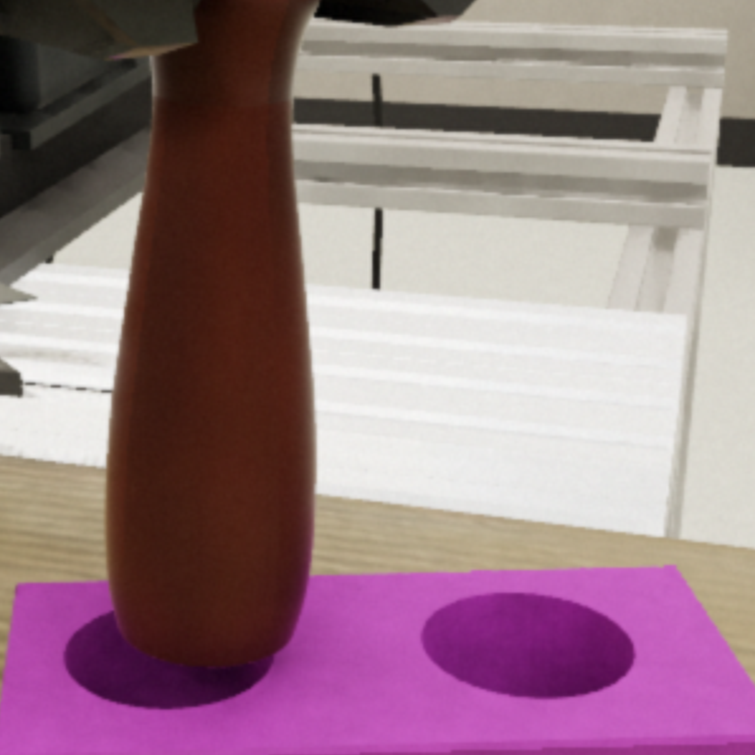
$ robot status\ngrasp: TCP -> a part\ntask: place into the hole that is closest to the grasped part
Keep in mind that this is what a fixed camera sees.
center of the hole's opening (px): [169, 652]
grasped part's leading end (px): [206, 628]
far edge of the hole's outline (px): [169, 601]
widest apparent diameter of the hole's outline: 210 px
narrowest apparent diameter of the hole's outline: 107 px
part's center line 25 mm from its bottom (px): [214, 369]
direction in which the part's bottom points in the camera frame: [-0.02, 0.95, 0.30]
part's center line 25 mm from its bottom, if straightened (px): [202, 373]
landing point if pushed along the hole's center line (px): [206, 653]

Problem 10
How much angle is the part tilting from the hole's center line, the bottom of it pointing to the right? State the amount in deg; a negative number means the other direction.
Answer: -2

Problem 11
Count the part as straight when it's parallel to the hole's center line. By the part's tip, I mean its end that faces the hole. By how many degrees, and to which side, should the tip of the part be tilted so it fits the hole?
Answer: 2° to the right

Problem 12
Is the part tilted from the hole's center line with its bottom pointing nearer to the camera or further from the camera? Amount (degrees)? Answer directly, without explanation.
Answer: nearer, 2 degrees

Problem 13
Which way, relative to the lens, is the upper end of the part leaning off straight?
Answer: Away from the lens

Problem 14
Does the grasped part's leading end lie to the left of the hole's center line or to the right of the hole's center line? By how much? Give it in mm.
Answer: right, 3 mm

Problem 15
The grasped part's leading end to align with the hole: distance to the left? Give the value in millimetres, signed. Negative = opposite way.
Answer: 3
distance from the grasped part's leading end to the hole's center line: 3 mm
